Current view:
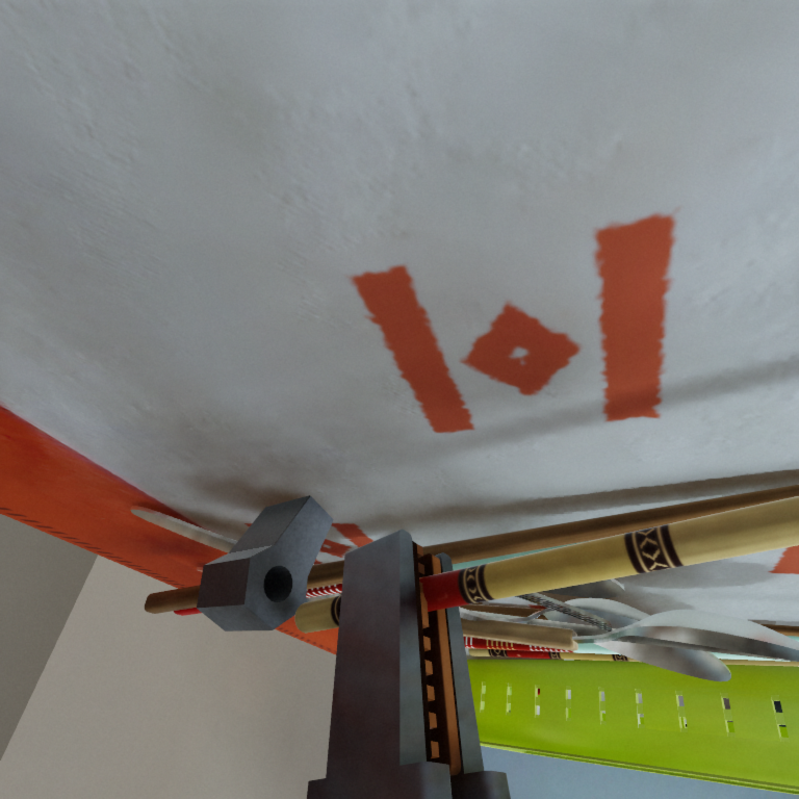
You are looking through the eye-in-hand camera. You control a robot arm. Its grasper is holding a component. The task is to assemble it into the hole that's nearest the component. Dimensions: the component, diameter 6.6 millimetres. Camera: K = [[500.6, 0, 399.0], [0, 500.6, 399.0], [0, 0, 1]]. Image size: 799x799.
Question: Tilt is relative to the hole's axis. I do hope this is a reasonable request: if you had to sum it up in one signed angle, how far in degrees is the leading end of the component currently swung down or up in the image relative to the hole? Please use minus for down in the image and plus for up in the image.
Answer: -6°

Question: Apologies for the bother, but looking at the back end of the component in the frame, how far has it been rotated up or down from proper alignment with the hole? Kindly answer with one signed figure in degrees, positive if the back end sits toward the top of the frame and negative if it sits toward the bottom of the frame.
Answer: +6°

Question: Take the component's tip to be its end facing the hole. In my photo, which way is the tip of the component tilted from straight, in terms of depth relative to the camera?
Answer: Toward the camera

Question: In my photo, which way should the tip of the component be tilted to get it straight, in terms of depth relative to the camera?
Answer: Away from the camera

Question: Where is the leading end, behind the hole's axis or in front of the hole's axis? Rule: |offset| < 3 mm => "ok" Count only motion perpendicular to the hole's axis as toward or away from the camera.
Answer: Behind
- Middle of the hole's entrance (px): (278, 583)
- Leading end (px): (303, 618)
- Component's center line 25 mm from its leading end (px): (383, 602)
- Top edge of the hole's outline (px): (278, 565)
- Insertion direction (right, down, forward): [-0.75, 0.28, 0.60]
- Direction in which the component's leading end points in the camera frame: [-0.78, 0.36, 0.52]
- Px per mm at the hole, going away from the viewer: 3.4
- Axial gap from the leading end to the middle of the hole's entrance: 5 mm
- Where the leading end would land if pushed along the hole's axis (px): (291, 618)
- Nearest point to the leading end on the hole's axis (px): (290, 582)
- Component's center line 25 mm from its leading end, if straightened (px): (379, 615)
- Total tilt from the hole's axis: 7°
